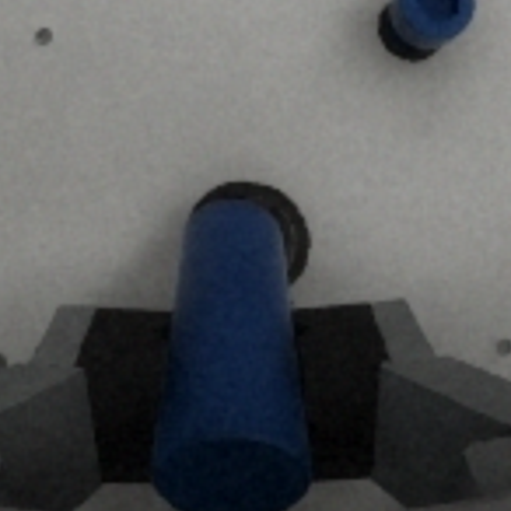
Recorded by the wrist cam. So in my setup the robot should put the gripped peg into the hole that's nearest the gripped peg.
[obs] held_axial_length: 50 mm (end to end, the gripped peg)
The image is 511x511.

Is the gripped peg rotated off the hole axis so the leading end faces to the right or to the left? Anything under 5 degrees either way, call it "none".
none
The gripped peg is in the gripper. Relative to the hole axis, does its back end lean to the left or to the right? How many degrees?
Right, 0.4 degrees
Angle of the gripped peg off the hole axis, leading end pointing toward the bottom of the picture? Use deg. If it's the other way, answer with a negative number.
-28.5
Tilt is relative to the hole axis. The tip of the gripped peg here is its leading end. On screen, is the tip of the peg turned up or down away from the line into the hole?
up
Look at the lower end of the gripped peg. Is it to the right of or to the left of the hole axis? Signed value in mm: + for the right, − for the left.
-3
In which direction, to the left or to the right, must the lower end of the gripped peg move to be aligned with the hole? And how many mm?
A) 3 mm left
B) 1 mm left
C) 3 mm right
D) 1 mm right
C
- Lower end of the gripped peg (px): (231, 240)
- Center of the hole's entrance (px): (246, 244)
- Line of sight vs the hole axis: 3.4 degrees
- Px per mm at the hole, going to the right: 5.8
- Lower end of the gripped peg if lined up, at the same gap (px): (247, 246)
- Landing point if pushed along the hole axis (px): (232, 238)
